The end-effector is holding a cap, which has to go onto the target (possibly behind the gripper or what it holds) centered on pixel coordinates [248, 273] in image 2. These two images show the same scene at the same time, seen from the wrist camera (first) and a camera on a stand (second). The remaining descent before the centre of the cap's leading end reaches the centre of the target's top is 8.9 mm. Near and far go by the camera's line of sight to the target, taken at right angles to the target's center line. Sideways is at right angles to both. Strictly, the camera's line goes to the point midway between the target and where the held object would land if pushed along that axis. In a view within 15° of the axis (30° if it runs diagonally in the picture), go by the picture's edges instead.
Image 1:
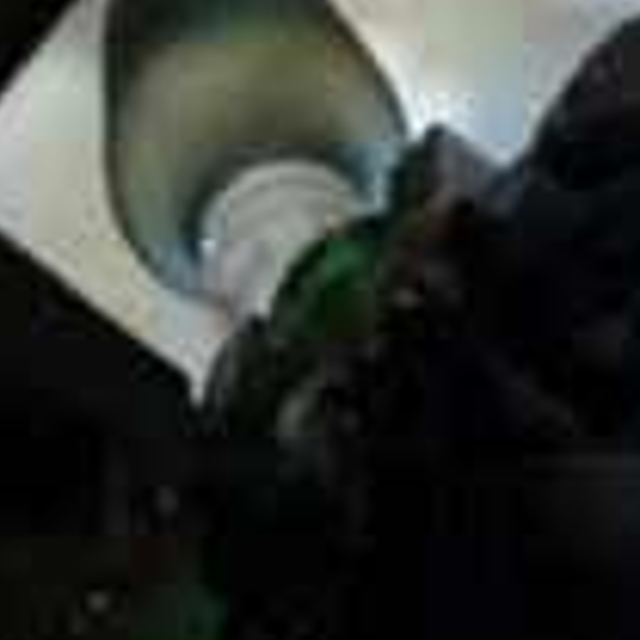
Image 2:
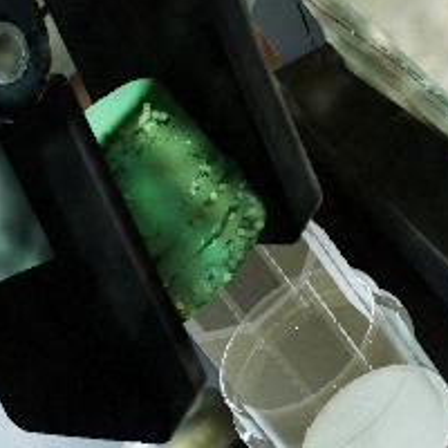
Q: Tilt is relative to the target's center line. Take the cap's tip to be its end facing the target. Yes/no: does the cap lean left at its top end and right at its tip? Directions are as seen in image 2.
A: yes
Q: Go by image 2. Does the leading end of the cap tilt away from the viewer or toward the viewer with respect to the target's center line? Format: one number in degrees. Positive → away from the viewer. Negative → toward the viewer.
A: -13
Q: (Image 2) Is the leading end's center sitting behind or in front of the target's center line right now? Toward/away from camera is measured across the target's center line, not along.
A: in front
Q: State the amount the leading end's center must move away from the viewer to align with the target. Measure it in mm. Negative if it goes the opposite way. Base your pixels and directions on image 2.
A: 6.0
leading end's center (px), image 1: (383, 308)
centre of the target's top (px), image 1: (321, 338)
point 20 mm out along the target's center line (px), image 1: (349, 416)
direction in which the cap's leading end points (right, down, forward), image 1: [-0.23, -0.47, 0.85]
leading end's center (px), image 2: (179, 279)
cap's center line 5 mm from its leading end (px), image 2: (150, 246)
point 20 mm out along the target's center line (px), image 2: (156, 153)
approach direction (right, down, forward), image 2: [0.51, 0.78, 0.37]
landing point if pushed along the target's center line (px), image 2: (222, 332)
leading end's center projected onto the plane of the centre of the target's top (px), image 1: (369, 278)
